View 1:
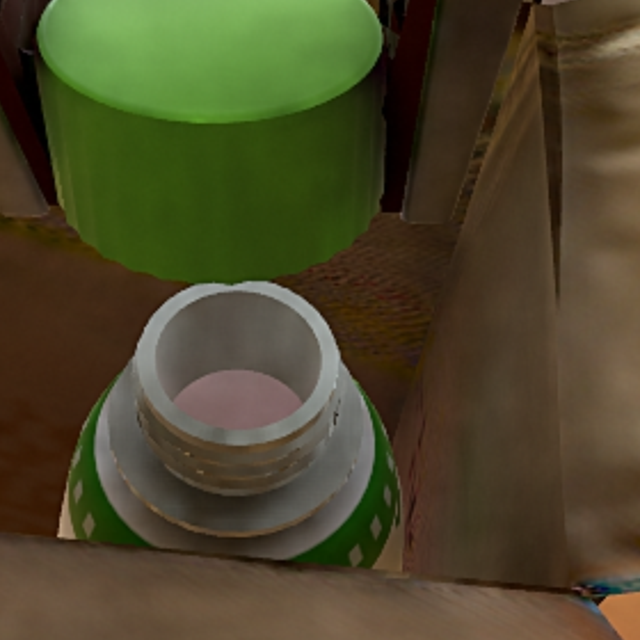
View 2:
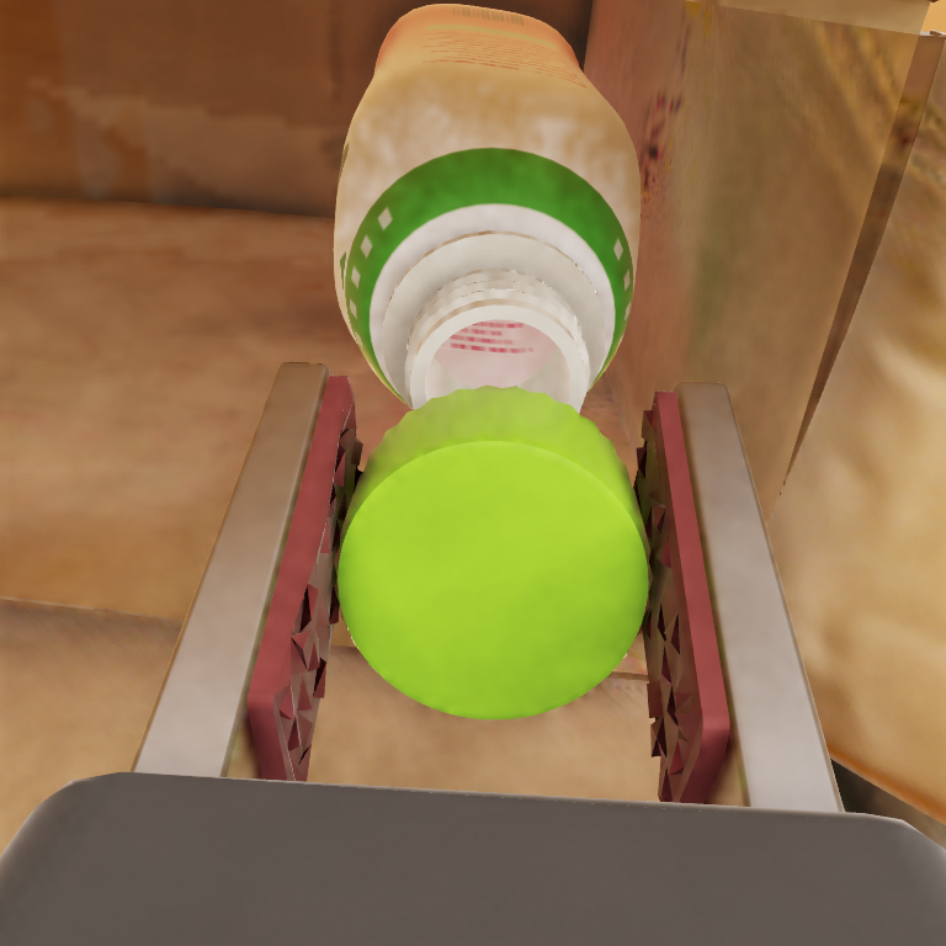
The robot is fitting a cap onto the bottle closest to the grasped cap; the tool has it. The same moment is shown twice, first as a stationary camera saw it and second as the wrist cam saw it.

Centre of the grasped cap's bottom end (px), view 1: (224, 179)
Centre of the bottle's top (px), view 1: (239, 357)
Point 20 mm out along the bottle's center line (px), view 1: (241, 258)
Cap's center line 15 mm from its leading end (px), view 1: (214, 38)
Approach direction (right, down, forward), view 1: [-0.15, 0.50, 0.85]
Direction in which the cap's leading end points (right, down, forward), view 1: [-0.08, 0.67, 0.74]
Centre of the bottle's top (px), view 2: (498, 387)
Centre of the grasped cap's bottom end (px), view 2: (494, 522)
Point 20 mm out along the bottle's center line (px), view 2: (505, 462)
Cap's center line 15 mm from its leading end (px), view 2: (492, 583)
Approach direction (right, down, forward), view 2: [-0.02, -0.54, 0.84]
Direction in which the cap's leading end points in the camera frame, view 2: [0.04, -0.35, 0.94]
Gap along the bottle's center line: 32 mm
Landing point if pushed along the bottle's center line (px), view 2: (485, 387)
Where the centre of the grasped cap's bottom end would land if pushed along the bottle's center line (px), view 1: (224, 357)

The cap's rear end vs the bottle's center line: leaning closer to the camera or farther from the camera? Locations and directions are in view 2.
Closer

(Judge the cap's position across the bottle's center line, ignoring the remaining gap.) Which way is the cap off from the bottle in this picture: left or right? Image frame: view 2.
left

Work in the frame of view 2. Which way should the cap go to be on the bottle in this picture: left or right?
right
